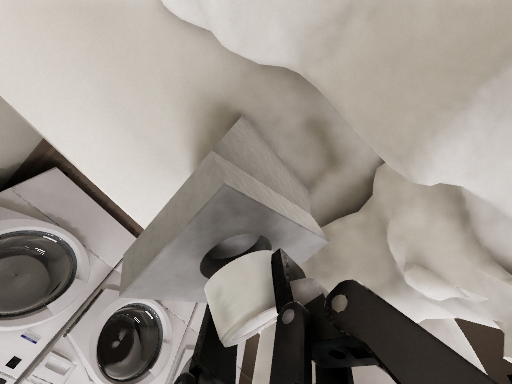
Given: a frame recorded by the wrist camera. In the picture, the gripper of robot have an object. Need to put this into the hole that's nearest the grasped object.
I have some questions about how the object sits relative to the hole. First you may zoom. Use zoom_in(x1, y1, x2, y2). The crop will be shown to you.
zoom_in(160, 180, 330, 350)
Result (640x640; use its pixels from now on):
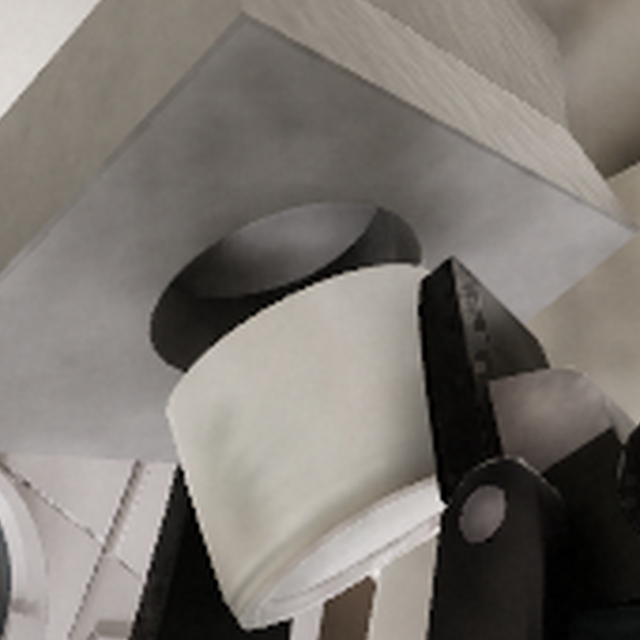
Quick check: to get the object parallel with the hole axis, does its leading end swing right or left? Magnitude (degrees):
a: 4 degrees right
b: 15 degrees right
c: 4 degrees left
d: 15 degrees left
a
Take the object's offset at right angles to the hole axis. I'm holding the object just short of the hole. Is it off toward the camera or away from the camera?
It's off toward the camera.
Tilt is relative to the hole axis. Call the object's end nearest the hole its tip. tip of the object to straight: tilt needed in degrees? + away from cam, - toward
+8°
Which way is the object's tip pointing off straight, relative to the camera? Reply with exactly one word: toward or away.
toward
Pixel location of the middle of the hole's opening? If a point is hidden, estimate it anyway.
(294, 297)
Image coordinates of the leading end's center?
(312, 348)
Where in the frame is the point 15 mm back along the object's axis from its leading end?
(354, 445)
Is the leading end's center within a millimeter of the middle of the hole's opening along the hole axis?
no
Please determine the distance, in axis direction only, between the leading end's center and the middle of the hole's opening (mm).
10.3 mm
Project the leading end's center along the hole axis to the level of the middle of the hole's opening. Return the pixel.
(293, 290)
